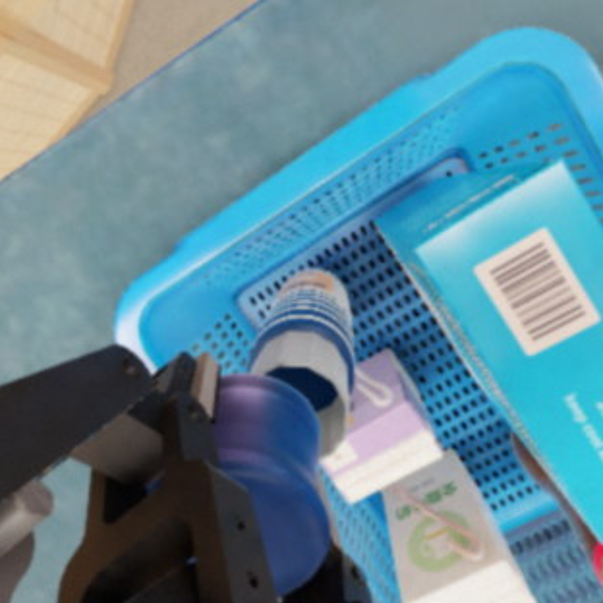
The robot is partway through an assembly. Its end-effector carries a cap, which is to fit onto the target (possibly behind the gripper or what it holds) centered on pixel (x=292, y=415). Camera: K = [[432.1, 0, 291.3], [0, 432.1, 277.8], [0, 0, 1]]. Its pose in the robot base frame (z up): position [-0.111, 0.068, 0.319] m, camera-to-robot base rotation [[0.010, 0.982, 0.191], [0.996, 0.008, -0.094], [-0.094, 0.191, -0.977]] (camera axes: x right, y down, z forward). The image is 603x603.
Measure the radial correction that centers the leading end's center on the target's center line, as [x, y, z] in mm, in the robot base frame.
[0.3, 13.1, 0.0]
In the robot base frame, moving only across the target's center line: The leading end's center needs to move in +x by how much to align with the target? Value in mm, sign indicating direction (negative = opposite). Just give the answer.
0
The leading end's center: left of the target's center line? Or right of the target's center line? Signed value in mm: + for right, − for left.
-13
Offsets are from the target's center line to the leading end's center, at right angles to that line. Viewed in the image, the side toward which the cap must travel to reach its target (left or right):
Right
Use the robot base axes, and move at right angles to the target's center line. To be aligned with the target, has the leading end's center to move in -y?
no
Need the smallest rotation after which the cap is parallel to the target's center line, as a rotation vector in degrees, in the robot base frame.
[3, -10, 0]
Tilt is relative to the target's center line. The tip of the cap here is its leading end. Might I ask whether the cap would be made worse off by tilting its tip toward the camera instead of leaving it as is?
Yes
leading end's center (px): x=248, y=434
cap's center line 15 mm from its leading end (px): x=242, y=470
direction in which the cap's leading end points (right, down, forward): [0.03, -0.37, 0.93]
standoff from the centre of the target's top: 14 mm
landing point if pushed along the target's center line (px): x=256, y=413
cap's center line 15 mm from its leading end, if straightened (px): x=238, y=462
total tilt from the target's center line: 11°
